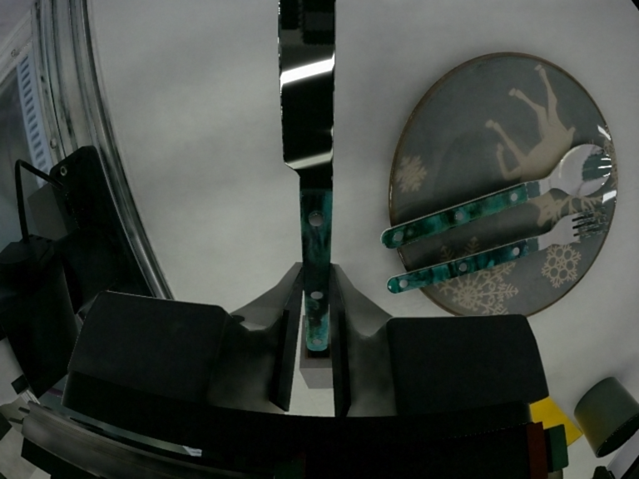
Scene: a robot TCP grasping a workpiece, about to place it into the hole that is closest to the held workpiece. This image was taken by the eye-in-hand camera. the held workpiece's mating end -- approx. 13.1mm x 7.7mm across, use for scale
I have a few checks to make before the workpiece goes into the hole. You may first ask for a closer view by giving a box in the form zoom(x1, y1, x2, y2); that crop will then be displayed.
zoom(270, 280, 370, 380)
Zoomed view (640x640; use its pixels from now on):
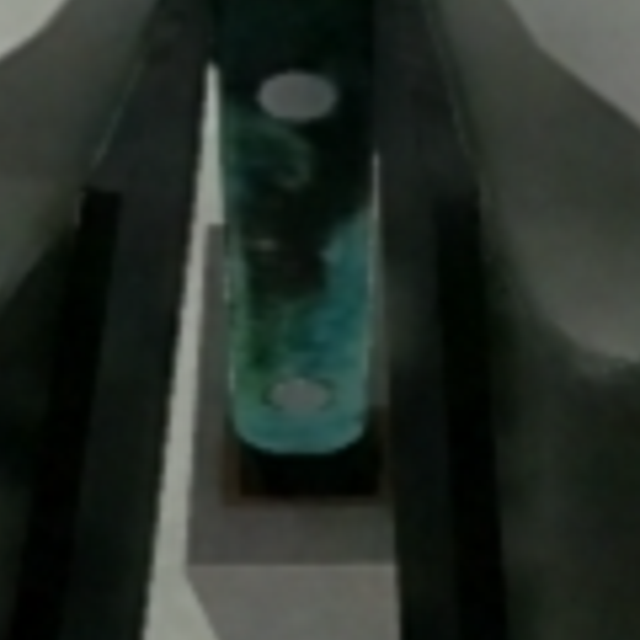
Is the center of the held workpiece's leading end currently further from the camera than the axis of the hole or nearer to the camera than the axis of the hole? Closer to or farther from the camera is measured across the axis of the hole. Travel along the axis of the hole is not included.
further
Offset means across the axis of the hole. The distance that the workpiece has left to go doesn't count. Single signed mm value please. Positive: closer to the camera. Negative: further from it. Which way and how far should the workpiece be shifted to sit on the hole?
1.2
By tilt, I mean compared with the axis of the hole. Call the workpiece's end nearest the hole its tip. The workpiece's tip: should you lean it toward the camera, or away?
away
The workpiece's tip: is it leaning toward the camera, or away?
toward
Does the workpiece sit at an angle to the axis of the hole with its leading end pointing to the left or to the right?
left
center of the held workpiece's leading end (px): [299, 425]
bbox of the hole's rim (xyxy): [237, 415, 381, 499]
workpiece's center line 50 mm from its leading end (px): [298, 129]
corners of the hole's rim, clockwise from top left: [240, 418], [381, 415], [381, 496], [237, 499]
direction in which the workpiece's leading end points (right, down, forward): [0.00, 0.75, 0.66]
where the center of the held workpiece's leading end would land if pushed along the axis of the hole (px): [306, 447]
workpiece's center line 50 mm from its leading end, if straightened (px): [226, 161]
